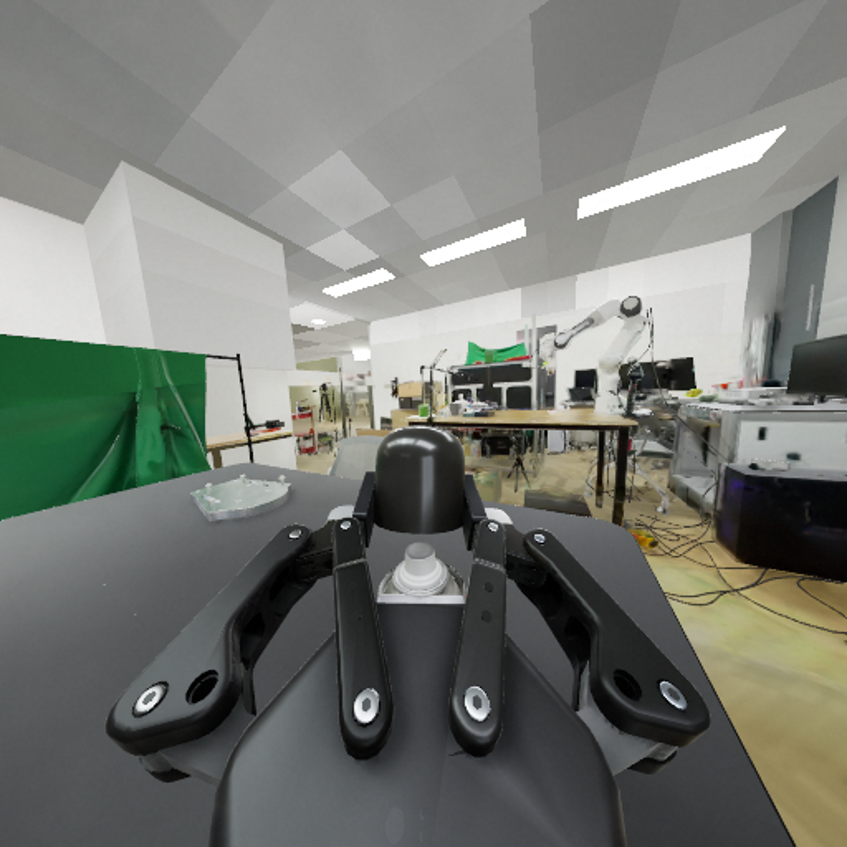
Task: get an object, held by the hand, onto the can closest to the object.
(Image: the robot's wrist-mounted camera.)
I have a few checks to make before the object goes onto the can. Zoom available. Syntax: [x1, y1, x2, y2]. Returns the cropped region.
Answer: [330, 400, 550, 620]
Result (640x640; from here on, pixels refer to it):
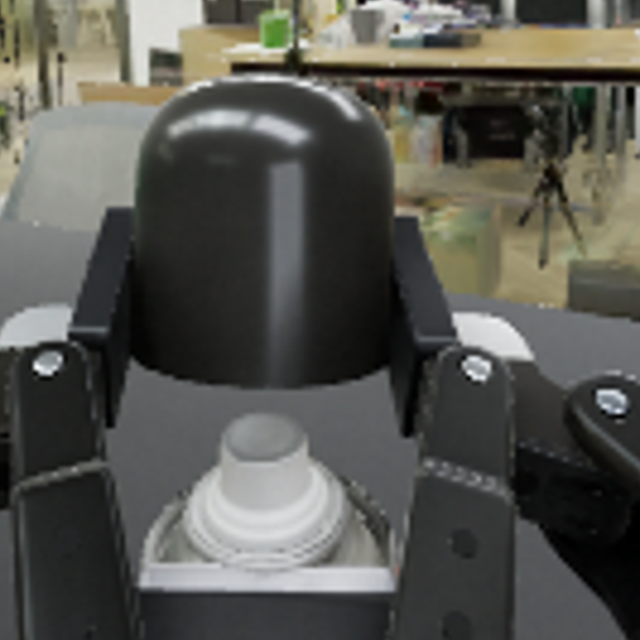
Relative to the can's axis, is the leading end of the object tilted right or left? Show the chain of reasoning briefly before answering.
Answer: Leading end at [260, 344]
50 mm back along its center line: [268, 93]
If it were straight, that would be at [247, 96]
The difference has a component of 21.8 px right
At about 5.04 px/mm, that's 21.8 / 5.04 = 4.3 mm
Its tail end leans asin(4.3 / 50) = 5° that way, so its leading end points left
So: left
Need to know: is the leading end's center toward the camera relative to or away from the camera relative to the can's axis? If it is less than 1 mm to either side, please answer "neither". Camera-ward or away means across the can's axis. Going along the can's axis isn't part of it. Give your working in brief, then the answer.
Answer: Leading end at [260, 344], can at [262, 435]
Gap along the axis ≈ 16.1 mm
Pushed straight on, it lands at [264, 420]
Its miss has a component of 14.4 px away from the camera
Scale that way ≈ 3.12 px/mm
Offset = 14.4 / 3.12 = 4.6 mm
So: away
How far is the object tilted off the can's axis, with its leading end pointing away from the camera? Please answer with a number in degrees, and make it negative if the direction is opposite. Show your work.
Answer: If it were straight, the object would be seen about 62° from end-on
It's seen about 75° from end-on
Its tail end leans 75 - 62 = 13° away from the camera, so its leading end points toward the camera
So: -13
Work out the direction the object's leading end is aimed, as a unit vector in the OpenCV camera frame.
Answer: [-0.03, 0.99, -0.11]
